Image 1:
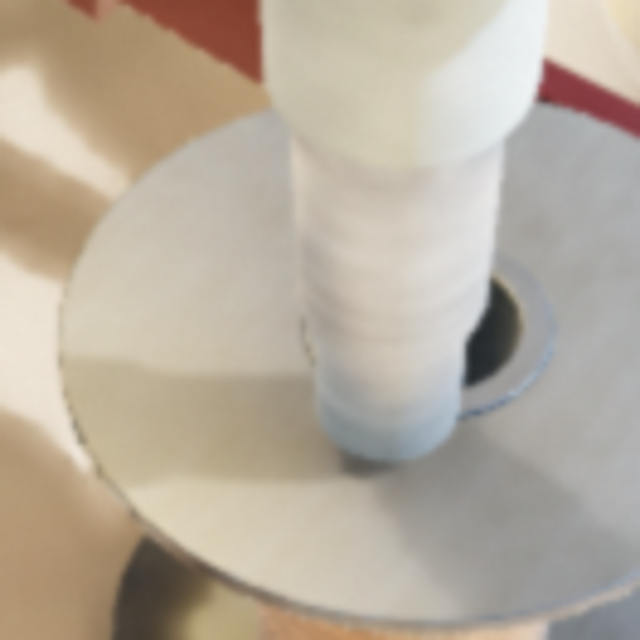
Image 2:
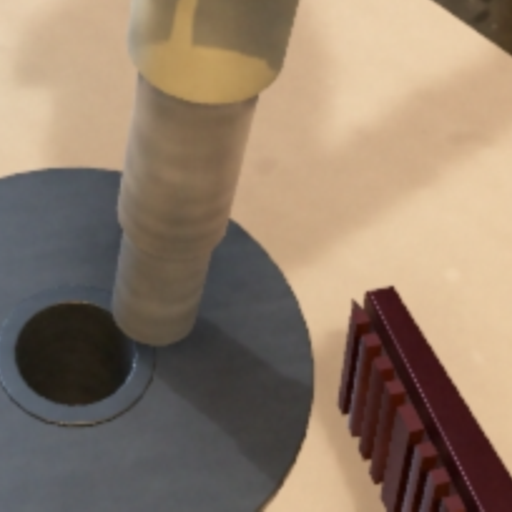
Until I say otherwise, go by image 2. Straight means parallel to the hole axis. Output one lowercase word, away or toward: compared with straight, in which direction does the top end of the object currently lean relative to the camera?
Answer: away
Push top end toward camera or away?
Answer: toward
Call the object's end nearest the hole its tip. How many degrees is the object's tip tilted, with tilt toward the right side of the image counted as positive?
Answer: -4°
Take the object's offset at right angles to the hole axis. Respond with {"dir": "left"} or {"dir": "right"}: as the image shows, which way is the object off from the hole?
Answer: {"dir": "right"}
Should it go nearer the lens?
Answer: Yes
